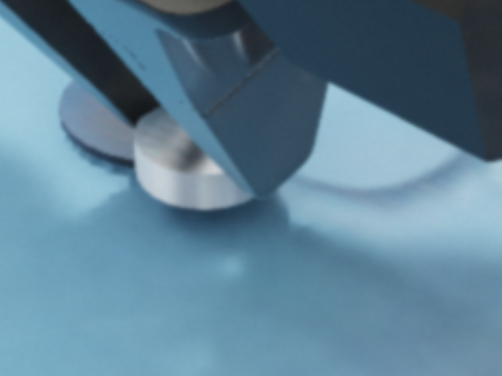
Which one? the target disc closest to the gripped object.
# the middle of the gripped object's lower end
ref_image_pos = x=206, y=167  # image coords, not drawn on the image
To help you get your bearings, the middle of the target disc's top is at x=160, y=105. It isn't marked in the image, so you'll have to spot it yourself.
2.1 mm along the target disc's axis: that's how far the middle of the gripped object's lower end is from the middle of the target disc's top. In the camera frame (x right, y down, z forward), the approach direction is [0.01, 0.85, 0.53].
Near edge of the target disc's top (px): x=158, y=161
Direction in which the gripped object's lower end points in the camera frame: [0.06, 0.84, 0.55]
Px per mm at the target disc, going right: 6.8
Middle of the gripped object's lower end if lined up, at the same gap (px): x=160, y=93
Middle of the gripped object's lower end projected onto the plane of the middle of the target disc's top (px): x=206, y=179
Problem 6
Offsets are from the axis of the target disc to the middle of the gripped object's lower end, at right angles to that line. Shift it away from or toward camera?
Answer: Away
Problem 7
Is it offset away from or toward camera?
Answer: Toward
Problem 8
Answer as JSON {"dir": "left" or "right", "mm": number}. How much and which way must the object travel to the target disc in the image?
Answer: {"dir": "left", "mm": 7}
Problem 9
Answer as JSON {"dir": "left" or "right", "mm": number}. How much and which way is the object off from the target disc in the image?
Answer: {"dir": "right", "mm": 7}
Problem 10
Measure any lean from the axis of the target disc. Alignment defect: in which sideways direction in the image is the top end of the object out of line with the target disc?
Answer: Left
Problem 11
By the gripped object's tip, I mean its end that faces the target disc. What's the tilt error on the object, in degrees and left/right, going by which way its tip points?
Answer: 2° right
